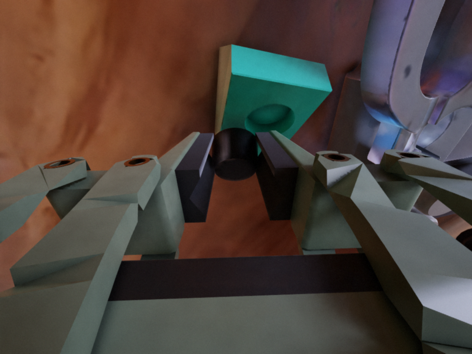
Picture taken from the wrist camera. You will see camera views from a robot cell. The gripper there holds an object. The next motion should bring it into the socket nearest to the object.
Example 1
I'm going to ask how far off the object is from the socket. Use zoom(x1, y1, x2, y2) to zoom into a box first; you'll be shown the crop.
zoom(140, 90, 340, 290)
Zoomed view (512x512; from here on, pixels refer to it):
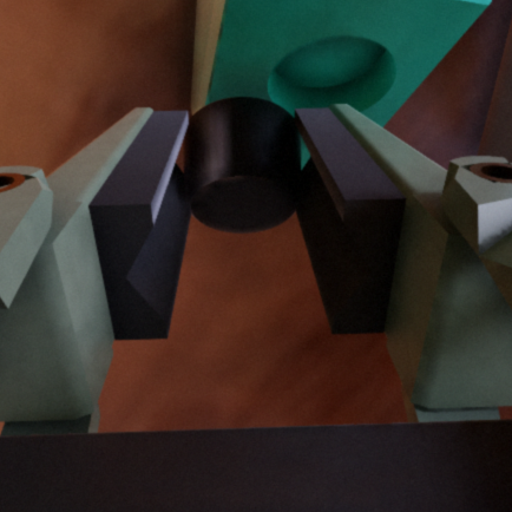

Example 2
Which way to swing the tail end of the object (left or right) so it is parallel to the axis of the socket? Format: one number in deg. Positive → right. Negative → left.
-2

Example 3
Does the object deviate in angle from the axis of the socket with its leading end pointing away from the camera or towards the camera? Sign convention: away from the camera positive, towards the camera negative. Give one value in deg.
9

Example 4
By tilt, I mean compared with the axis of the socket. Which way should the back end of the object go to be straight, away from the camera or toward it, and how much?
Away from the camera, 9 degrees.

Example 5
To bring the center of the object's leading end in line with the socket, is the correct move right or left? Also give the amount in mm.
Right, 23 mm

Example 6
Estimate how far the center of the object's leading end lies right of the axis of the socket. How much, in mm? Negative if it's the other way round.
-23

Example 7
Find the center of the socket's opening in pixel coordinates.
(330, 83)

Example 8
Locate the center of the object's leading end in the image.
(241, 140)

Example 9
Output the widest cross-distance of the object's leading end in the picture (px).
119 px

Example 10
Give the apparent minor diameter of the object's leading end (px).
81 px

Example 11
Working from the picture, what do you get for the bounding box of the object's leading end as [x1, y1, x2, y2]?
[182, 95, 300, 176]

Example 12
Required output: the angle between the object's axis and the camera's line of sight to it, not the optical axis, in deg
48°

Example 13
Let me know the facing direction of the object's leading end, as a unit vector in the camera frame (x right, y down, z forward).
[-0.03, -0.85, 0.52]

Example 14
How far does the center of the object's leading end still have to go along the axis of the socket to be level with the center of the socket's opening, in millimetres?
16 mm

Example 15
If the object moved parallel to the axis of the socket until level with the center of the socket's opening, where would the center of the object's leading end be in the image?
(240, 87)

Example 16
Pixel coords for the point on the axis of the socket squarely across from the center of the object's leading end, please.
(336, 136)
